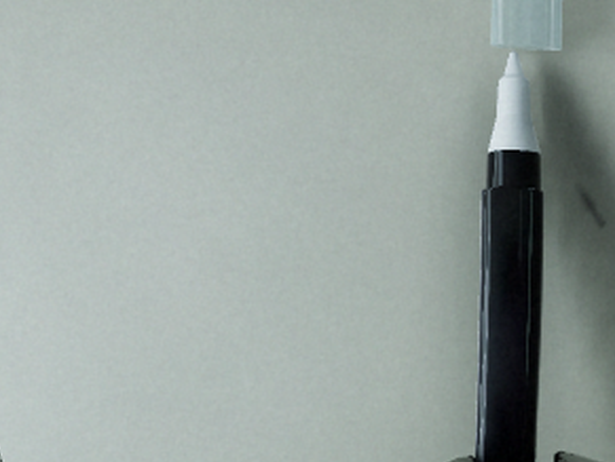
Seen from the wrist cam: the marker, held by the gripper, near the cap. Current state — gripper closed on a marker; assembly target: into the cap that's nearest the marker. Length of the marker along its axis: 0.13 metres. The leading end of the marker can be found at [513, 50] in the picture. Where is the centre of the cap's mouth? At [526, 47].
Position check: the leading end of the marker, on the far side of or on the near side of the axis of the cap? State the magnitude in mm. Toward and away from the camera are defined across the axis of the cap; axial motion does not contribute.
Unclear from this view: somewhere between 1.0 mm to the near side and 22.0 mm to the far side. A closer look or another angle would help.
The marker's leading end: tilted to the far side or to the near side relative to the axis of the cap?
Far side
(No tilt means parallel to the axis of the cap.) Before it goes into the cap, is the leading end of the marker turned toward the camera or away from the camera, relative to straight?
away
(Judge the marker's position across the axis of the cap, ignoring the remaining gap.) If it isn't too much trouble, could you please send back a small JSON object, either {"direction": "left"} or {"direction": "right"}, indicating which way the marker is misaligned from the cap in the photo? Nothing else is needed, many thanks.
{"direction": "left"}
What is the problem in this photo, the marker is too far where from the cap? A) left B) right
A
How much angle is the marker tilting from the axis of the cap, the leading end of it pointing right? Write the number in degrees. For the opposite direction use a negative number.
-2
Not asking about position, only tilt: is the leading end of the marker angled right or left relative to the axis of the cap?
Left
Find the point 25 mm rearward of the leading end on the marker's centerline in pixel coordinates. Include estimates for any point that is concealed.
[513, 202]
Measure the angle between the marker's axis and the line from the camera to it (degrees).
70°
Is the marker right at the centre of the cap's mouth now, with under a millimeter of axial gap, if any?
Yes
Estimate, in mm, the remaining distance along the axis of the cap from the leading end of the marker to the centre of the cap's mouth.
0.5 mm
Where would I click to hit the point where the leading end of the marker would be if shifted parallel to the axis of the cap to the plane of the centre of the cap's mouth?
[513, 47]
